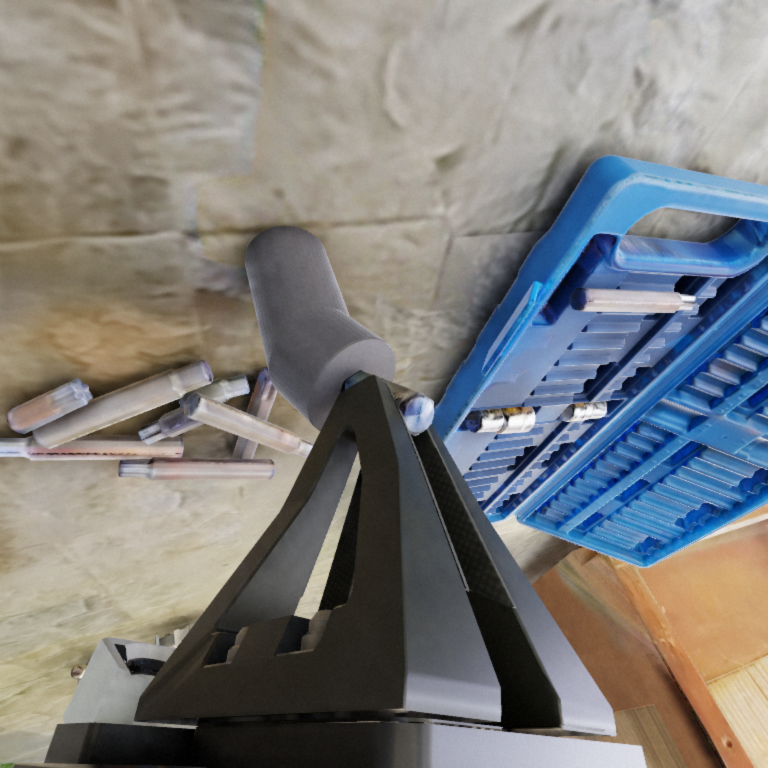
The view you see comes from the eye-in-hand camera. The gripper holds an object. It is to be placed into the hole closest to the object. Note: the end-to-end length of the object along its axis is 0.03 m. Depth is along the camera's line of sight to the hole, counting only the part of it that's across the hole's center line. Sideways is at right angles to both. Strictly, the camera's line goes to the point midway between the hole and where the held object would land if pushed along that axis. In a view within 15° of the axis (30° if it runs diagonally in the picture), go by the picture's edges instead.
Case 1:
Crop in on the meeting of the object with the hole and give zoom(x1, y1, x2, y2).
zoom(280, 350, 450, 520)
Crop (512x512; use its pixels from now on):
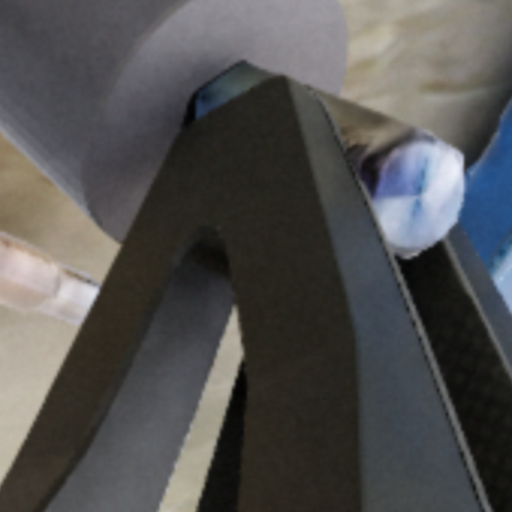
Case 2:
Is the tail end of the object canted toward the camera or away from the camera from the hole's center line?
Toward
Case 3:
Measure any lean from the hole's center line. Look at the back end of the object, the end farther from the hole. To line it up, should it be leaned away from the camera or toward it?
Away
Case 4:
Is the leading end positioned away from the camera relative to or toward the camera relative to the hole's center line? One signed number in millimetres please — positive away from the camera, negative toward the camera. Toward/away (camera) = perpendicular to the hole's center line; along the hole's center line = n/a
-1
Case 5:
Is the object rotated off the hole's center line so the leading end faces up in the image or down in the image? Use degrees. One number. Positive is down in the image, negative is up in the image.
8
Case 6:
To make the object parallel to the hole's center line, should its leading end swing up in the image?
Yes
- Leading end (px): (238, 116)
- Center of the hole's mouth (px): (225, 114)
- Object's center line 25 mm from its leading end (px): (384, 181)
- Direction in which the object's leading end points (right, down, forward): [-0.53, -0.21, 0.82]
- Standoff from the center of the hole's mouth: 2 mm
